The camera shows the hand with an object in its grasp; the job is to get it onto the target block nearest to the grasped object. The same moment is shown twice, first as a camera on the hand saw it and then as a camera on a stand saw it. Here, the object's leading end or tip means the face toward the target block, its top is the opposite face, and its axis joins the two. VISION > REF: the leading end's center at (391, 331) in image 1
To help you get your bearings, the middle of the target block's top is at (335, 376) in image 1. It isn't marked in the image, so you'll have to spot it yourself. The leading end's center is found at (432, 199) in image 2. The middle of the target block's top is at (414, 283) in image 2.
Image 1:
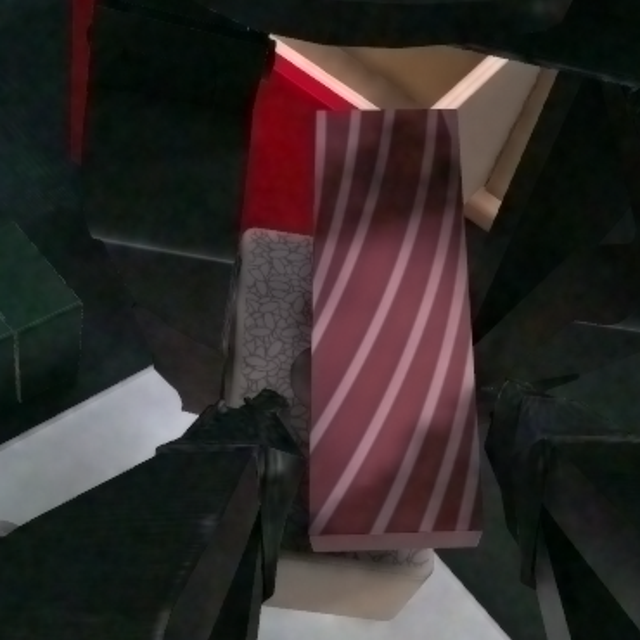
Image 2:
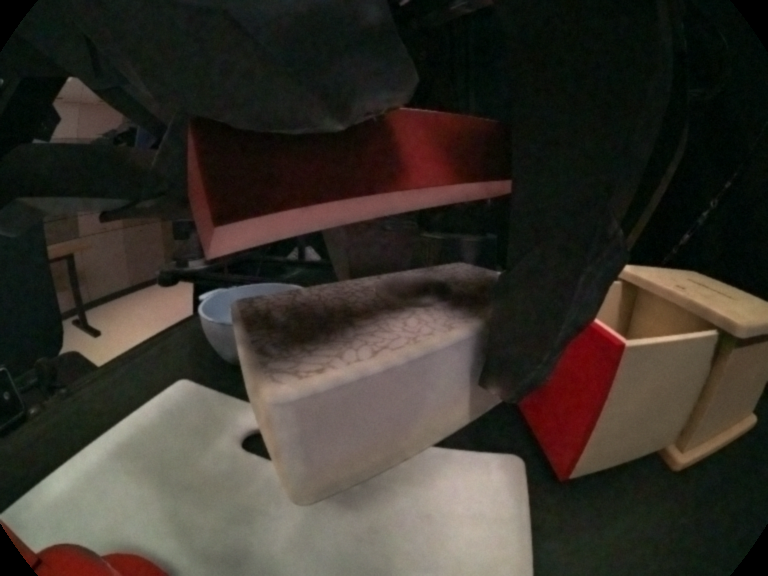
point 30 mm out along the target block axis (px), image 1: (379, 270)
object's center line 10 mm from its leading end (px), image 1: (391, 300)
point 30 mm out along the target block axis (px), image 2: (418, 132)
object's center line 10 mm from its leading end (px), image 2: (417, 147)
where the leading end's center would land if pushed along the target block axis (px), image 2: (428, 291)
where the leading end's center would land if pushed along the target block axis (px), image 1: (365, 385)
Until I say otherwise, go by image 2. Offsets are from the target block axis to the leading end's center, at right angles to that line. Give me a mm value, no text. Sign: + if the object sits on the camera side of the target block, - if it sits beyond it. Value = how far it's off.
4.9
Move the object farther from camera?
Yes
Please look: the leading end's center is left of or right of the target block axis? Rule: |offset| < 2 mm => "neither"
right
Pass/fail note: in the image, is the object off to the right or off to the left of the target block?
Off to the right
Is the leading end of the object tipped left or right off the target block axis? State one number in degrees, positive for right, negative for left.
+17
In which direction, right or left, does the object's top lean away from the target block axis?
left
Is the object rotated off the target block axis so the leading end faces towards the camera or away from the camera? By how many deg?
6° towards
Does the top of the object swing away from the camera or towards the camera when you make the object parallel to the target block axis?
towards
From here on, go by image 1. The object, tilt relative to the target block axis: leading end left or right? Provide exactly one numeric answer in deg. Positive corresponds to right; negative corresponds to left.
+12
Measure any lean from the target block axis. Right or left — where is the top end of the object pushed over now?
It is pushed over to the left.
